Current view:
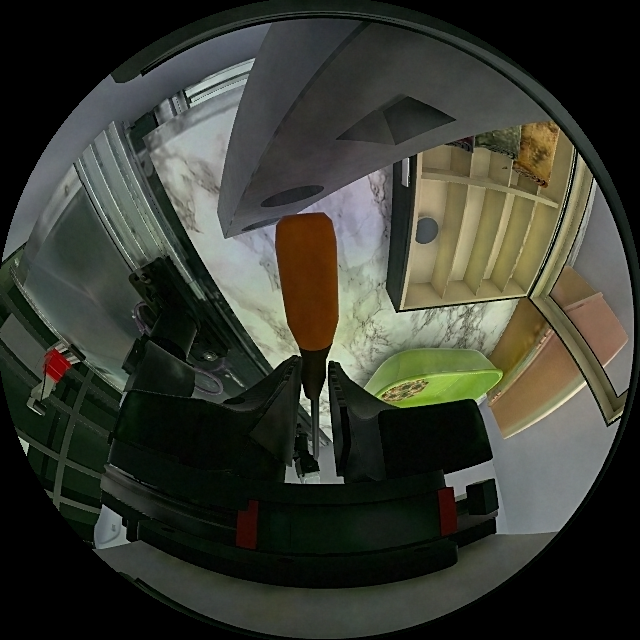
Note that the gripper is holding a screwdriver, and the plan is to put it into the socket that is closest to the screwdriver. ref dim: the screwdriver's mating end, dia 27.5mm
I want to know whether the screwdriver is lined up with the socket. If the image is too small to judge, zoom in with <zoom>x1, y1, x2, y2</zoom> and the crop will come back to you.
<zoom>150, 110, 490, 450</zoom>
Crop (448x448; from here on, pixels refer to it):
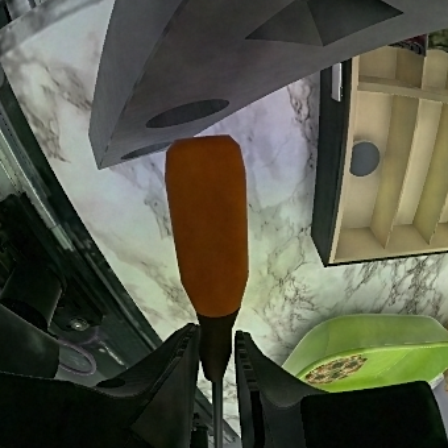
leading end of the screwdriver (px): (202, 135)
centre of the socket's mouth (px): (187, 114)
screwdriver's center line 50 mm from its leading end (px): (210, 270)
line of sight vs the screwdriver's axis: 89.9°
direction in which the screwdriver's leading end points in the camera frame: [-0.04, -0.89, -0.46]
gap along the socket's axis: 10.5 mm
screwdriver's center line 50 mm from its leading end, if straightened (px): (240, 272)
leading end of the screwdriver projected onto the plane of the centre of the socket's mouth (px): (194, 107)
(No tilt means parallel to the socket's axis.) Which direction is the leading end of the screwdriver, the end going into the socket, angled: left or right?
right
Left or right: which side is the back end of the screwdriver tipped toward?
Left
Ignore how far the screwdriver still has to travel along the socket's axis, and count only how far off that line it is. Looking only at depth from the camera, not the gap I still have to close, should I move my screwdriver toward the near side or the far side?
Toward the far side.
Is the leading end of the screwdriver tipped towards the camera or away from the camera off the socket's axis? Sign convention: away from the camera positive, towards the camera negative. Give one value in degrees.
-7.8
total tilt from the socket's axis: 14.6°
